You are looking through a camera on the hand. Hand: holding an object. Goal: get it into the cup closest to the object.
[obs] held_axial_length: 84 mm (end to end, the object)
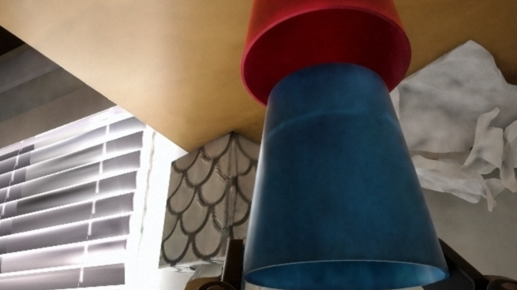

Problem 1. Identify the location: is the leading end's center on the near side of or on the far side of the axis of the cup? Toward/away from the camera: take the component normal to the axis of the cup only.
far side
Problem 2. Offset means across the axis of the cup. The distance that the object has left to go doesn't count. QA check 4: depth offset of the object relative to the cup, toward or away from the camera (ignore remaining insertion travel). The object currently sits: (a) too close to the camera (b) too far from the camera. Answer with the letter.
b
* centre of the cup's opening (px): (323, 73)
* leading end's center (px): (326, 101)
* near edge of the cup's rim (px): (318, 9)
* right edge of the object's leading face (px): (387, 95)
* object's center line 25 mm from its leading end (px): (329, 147)
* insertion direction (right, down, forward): [0.02, -0.91, 0.42]
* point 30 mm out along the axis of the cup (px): (327, 128)
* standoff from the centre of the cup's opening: 8 mm
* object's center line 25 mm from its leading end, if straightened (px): (329, 147)
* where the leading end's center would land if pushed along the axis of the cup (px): (325, 88)
